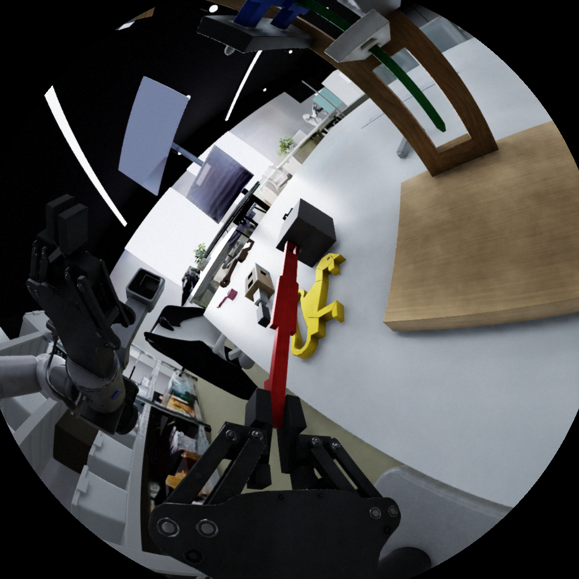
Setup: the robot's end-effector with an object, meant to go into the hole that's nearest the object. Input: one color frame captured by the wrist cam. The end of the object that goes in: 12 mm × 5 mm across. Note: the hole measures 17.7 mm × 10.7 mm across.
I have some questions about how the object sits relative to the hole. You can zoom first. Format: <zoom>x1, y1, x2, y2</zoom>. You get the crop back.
<zoom>230, 190, 330, 290</zoom>
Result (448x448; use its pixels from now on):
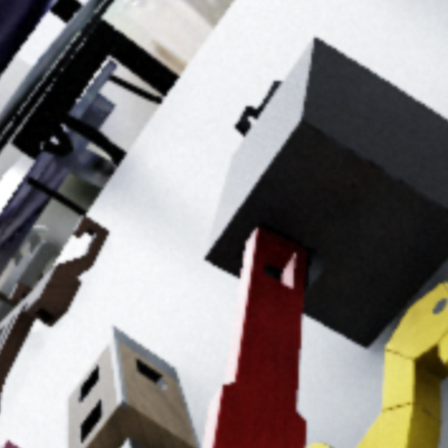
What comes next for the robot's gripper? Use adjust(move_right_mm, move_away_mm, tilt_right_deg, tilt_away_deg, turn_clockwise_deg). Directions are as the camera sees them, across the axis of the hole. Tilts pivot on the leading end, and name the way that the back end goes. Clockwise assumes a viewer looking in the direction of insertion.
adjust(2.1, 5.7, -2, 2, 3)
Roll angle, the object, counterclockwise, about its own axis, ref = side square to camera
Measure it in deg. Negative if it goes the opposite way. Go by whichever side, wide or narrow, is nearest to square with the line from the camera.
-23
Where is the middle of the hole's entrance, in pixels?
[284, 257]
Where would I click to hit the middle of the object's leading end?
[277, 238]
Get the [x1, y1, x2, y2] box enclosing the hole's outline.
[237, 220, 331, 292]
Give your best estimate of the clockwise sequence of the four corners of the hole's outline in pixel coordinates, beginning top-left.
[262, 220], [331, 259], [305, 292], [237, 255]
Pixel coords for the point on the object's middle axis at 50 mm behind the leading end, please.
[261, 385]
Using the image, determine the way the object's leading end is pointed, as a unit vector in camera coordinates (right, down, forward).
[0.06, -0.67, 0.74]
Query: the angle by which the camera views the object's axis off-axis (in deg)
30°
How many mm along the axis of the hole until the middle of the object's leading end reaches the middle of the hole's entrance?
2.0 mm
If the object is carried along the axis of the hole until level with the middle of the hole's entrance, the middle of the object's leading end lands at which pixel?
[278, 234]
